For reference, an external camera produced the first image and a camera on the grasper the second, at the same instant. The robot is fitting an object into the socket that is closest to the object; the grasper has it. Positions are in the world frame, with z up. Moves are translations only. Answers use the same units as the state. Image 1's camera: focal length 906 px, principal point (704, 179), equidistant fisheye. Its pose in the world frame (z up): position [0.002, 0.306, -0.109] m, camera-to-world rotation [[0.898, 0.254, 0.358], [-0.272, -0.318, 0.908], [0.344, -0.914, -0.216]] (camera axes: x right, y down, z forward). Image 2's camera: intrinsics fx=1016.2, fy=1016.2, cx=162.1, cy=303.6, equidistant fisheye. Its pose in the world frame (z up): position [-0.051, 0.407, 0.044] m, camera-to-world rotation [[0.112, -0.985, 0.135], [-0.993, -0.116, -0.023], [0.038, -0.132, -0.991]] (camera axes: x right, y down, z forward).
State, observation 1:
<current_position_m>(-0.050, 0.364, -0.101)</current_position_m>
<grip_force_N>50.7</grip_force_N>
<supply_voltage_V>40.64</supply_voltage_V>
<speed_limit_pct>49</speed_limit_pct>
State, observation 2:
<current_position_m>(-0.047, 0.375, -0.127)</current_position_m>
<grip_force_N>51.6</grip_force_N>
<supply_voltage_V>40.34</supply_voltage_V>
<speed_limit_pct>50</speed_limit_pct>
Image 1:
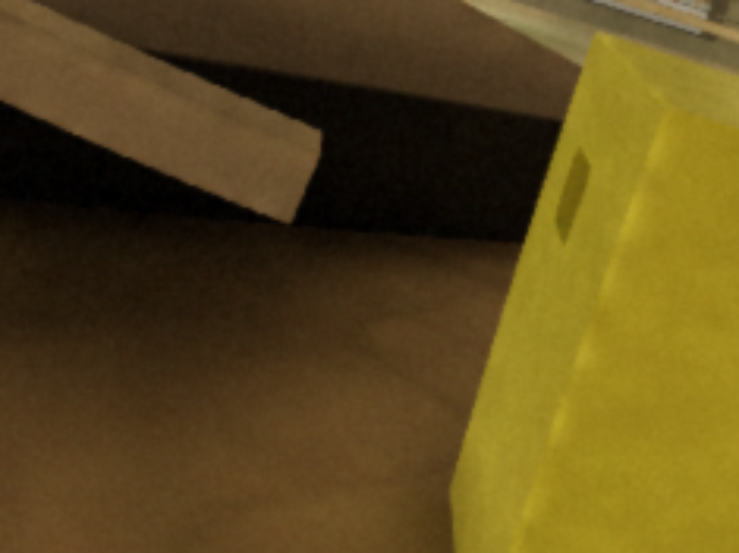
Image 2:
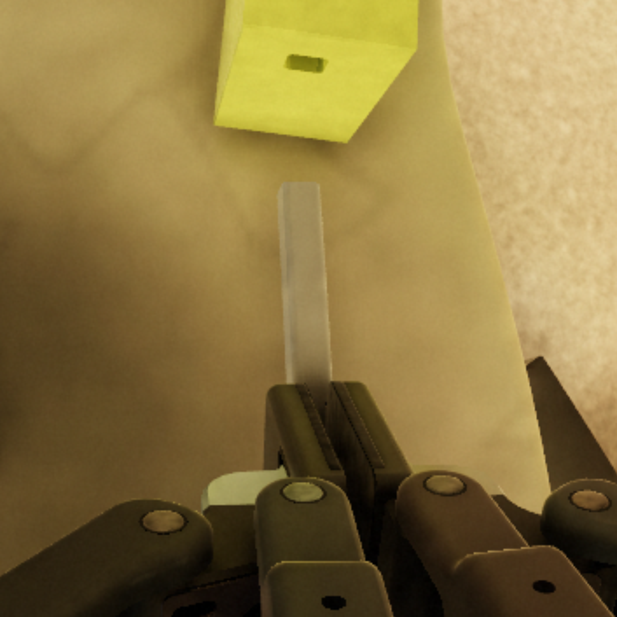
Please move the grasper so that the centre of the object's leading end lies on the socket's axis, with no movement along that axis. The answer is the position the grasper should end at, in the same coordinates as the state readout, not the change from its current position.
(-0.047, 0.376, -0.123)
